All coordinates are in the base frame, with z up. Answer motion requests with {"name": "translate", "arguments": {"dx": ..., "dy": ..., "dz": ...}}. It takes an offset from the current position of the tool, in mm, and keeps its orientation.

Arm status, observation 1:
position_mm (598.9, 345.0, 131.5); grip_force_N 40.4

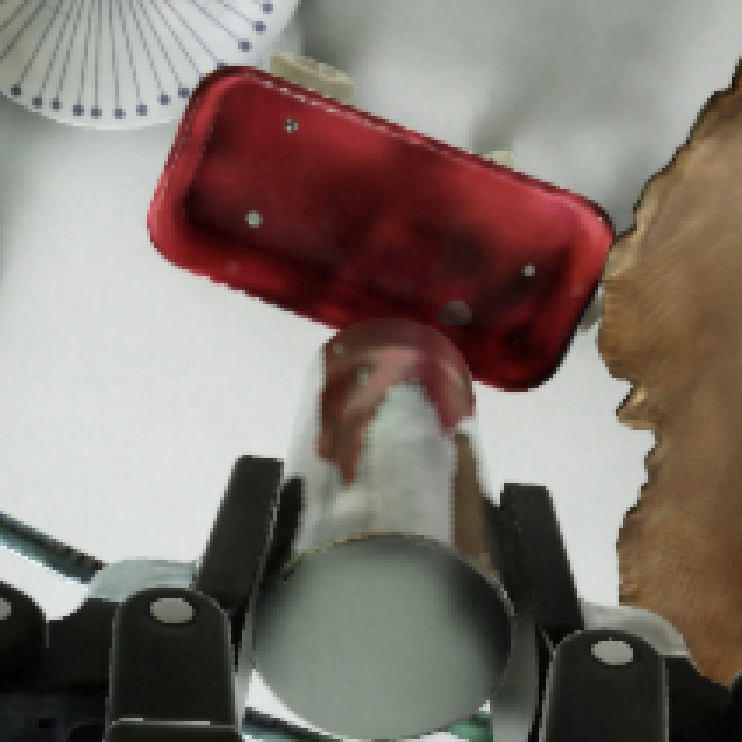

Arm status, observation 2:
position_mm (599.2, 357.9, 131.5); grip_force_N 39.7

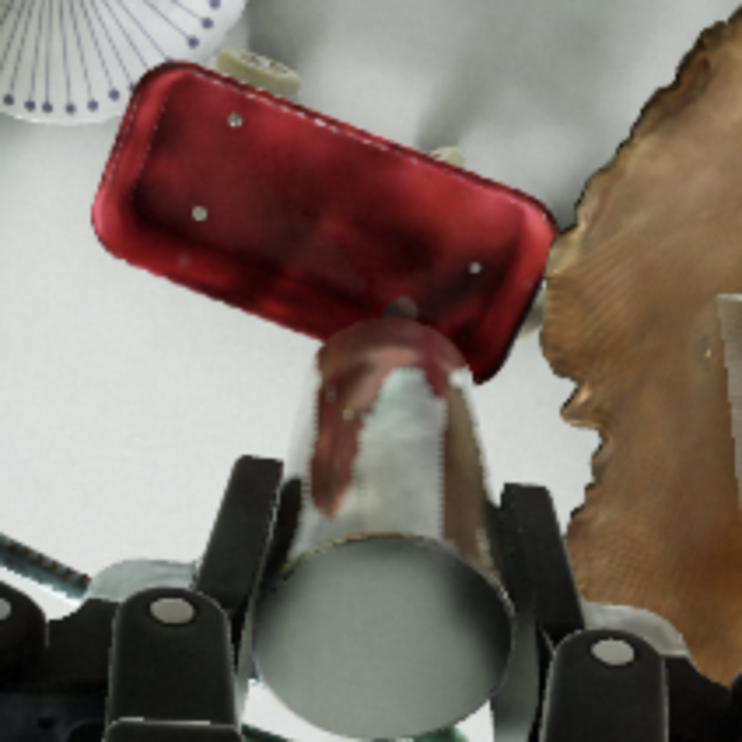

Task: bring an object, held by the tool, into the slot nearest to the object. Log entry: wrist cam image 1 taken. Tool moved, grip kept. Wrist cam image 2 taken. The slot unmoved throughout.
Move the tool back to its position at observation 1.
{"name": "translate", "arguments": {"dx": -0.3, "dy": -12.9, "dz": 0.0}}
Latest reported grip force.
39.7 N
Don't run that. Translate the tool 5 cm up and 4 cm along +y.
{"name": "translate", "arguments": {"dx": 0.0, "dy": 40.0, "dz": 50.0}}
